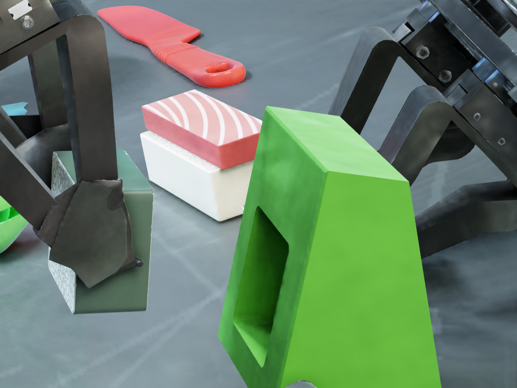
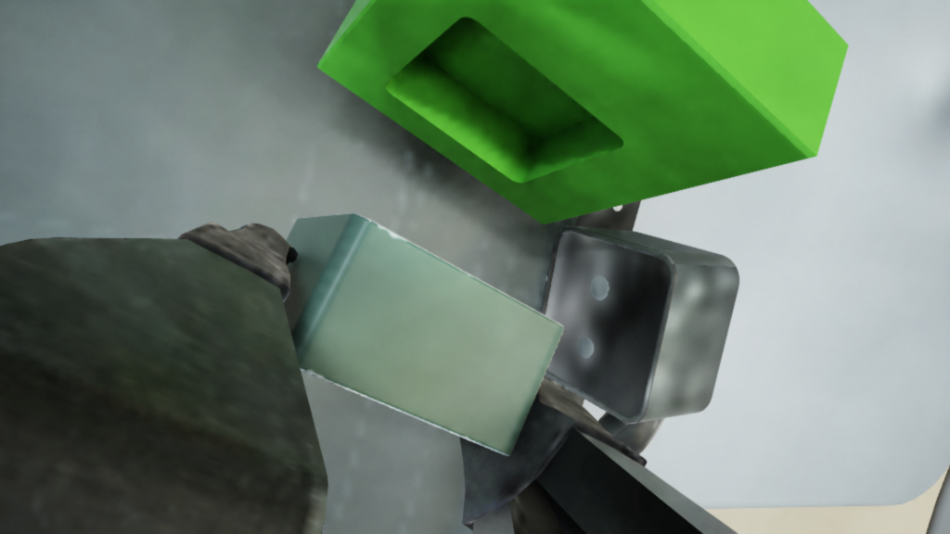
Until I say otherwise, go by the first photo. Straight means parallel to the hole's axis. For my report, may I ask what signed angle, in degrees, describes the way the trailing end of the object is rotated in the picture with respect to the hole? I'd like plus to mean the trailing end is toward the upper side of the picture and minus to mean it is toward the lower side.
-9°
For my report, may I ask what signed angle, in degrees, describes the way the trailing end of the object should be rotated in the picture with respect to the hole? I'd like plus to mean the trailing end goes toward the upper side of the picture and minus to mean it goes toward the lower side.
+9°
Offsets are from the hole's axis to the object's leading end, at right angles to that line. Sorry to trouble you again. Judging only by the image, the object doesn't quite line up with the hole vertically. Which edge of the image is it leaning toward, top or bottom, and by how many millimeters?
Top, 11.8 mm
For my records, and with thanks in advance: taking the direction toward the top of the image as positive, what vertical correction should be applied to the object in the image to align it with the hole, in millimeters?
-11.8 mm
